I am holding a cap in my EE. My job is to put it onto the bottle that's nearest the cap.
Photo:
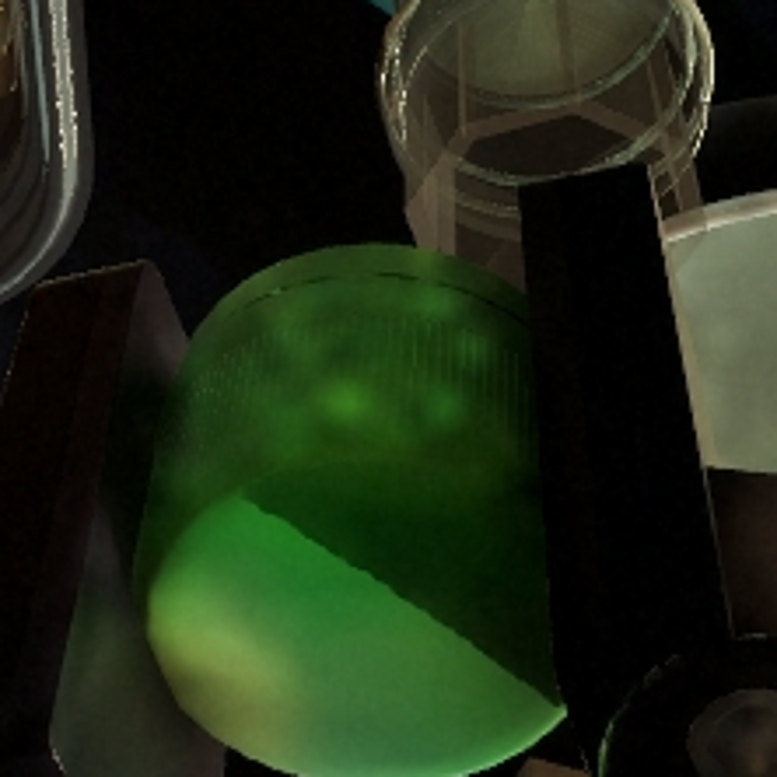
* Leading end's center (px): [379, 416]
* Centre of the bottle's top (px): [555, 222]
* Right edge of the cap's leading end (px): [589, 413]
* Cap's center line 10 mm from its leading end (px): [371, 524]
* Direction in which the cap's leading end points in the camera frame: [0.10, -0.55, 0.83]
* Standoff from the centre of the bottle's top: 20.7 mm
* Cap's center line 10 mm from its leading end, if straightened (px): [375, 536]
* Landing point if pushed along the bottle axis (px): [385, 215]

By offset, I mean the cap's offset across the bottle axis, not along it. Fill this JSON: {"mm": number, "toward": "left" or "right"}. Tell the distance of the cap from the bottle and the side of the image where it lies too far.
{"mm": 11.7, "toward": "left"}

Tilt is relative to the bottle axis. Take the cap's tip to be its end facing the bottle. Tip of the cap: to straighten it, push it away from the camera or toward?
Toward
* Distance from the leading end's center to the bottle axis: 11.8 mm
